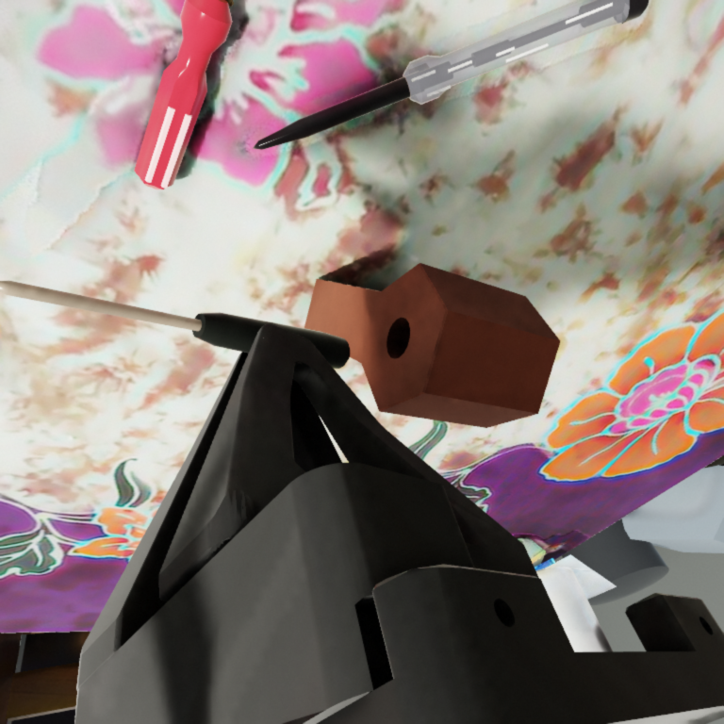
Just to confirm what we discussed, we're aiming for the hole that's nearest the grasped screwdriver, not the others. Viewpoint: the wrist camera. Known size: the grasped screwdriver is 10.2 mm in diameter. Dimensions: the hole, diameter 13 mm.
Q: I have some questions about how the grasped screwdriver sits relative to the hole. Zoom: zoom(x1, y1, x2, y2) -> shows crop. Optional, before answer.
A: zoom(300, 290, 450, 440)
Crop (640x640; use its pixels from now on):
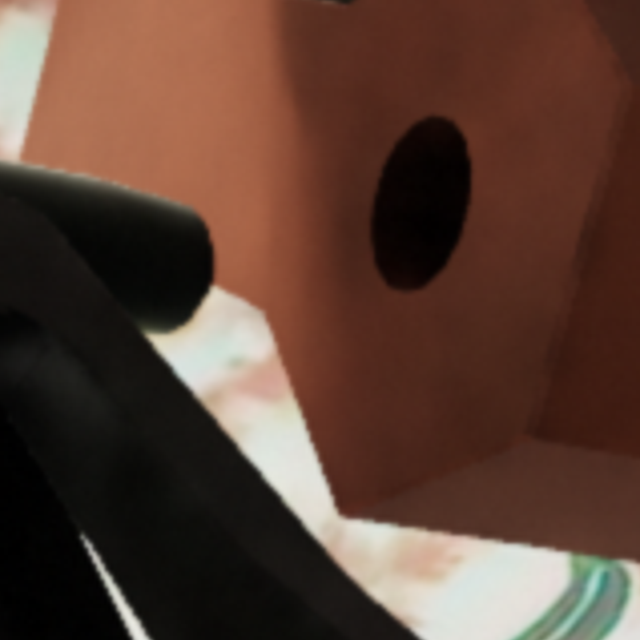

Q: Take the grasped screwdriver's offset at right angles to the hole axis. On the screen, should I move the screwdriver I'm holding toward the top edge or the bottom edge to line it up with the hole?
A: top

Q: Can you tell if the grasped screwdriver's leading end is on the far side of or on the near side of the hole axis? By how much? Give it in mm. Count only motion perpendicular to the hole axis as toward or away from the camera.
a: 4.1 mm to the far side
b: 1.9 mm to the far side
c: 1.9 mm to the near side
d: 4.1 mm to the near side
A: a

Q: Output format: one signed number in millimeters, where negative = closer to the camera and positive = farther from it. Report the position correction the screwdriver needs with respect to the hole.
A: -4.1

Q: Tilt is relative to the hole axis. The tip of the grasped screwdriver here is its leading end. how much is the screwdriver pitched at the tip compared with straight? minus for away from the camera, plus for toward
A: -18°
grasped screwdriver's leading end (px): (185, 272)
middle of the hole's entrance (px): (419, 203)
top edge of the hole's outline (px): (439, 114)
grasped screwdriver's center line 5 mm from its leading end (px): (134, 262)
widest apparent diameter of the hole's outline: 181 px
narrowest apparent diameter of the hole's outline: 94 px
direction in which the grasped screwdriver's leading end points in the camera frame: [0.68, 0.13, 0.72]
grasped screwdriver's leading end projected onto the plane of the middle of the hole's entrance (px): (367, 309)
